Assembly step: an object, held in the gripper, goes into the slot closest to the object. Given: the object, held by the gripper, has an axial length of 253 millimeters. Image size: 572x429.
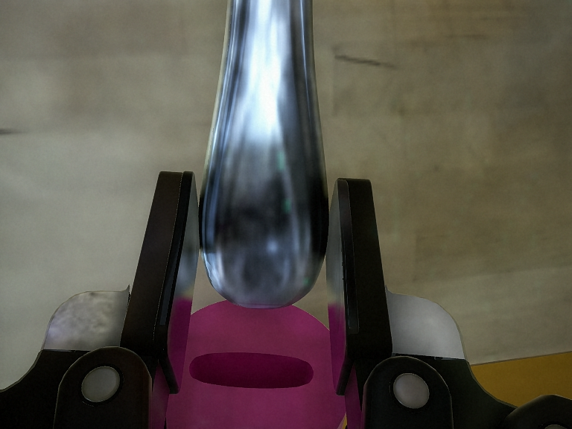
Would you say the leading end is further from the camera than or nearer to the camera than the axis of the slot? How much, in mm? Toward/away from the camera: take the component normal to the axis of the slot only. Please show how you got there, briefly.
Leading end at (260, 306), slot at (251, 369)
Gap along the axis ≈ 22.3 mm
Pushed straight in, it lands at (257, 364)
Its miss has a component of 5.7 px further from the camera
Scale that way ≈ 3.23 px/mm
Offset = 5.7 / 3.23 = 1.8 mm
Answer: Further, 1.8 mm
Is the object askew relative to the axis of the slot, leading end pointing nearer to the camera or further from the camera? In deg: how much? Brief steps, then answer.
If it were straight, the object would be seen about 42° from end-on
It's seen about 51° from end-on
Its back end leans 51 - 42 = 9° further from the camera, so its leading end points nearer to the camera
Answer: Nearer, 9°
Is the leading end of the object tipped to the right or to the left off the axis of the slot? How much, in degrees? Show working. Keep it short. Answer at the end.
Leading end at (260, 306)
50 mm back along its center line: (268, 99)
If it were straight, that would be at (270, 114)
The difference has a component of 2.5 px to the left
At about 5.45 px/mm, that's 2.5 / 5.45 = 0.5 mm
Its back end leans asin(0.5 / 50) = 1° that way, so its leading end points to the right
Answer: Right, 1°
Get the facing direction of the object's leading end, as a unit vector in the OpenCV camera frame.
[-0.05, 0.88, 0.48]
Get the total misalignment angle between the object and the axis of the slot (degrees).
9°
